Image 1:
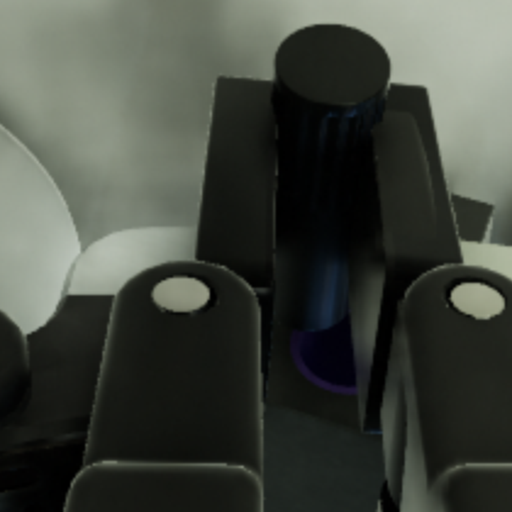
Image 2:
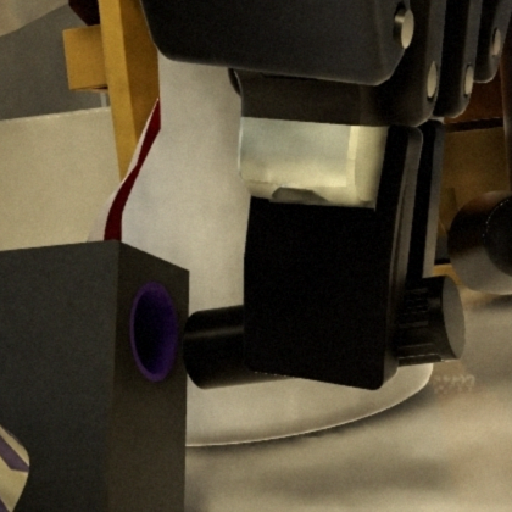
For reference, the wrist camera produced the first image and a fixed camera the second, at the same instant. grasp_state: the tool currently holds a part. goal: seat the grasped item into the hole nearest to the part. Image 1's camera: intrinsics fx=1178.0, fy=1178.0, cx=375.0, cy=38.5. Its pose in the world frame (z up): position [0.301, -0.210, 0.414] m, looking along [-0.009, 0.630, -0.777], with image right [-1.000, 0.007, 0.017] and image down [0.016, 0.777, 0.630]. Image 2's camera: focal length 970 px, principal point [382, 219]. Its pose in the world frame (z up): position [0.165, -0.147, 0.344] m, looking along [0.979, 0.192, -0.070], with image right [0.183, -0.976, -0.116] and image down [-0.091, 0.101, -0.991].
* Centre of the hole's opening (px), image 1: [349, 343]
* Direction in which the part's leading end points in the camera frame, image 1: [-0.11, 0.73, 0.68]
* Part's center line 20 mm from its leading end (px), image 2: [316, 335]
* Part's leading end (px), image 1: [307, 291]
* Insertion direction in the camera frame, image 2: [-0.96, 0.10, 0.25]

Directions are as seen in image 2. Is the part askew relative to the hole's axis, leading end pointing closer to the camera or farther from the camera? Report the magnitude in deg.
4 degrees farther

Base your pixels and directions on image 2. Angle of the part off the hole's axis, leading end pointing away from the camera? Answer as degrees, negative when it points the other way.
+4
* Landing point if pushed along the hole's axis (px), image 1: [306, 313]
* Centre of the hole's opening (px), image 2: [155, 330]

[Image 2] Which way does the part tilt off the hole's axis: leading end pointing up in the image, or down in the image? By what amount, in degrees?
3 degrees down

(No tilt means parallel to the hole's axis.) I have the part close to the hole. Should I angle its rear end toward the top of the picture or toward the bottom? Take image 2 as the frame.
Bottom

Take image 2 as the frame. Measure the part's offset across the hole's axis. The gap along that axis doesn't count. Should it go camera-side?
Yes.

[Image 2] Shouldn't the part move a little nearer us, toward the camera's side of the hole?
Yes
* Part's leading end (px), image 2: [201, 350]
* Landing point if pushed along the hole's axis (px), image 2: [175, 352]
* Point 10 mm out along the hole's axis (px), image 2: [214, 326]
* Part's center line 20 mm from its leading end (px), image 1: [318, 193]
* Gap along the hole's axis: 4.6 mm
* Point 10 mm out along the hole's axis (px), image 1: [352, 294]
